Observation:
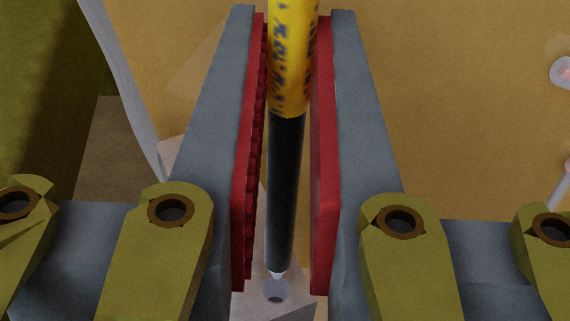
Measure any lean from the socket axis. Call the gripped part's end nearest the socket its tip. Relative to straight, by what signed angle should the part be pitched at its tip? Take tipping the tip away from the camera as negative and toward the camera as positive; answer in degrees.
-3.3°

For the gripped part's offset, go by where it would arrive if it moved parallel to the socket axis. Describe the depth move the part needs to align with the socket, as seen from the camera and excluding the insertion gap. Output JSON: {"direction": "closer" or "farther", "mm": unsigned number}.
{"direction": "closer", "mm": 3.7}
